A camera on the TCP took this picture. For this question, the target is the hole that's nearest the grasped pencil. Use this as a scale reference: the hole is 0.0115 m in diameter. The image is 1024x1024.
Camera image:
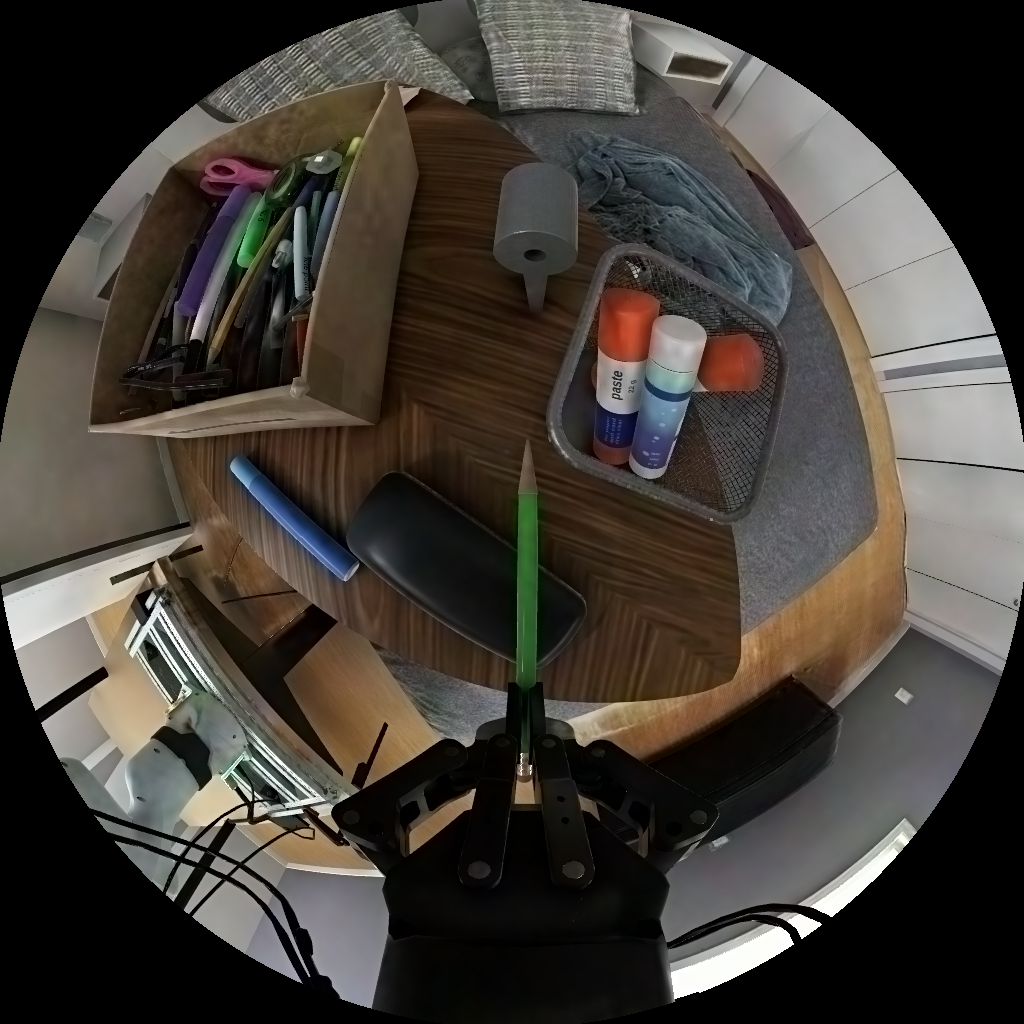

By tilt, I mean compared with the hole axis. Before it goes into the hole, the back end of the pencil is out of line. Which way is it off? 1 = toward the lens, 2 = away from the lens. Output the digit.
1
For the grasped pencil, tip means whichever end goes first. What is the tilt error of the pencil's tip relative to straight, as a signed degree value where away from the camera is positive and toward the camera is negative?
+7°
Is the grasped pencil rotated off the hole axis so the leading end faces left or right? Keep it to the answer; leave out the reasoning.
left
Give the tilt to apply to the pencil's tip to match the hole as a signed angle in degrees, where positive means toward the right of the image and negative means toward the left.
+4°
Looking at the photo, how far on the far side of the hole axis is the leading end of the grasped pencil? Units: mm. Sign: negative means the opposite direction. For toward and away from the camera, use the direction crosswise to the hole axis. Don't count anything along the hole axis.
4.1
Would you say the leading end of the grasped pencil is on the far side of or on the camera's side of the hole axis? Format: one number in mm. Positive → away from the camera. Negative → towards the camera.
4.1
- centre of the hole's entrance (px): (535, 255)
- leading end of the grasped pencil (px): (527, 439)
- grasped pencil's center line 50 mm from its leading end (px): (527, 549)
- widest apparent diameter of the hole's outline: 23 px
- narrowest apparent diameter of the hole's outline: 12 px
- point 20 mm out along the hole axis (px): (532, 287)
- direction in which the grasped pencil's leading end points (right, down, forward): [0.00, -1.00, 0.00]
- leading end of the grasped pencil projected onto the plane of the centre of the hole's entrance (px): (539, 260)
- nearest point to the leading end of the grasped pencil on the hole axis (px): (522, 438)
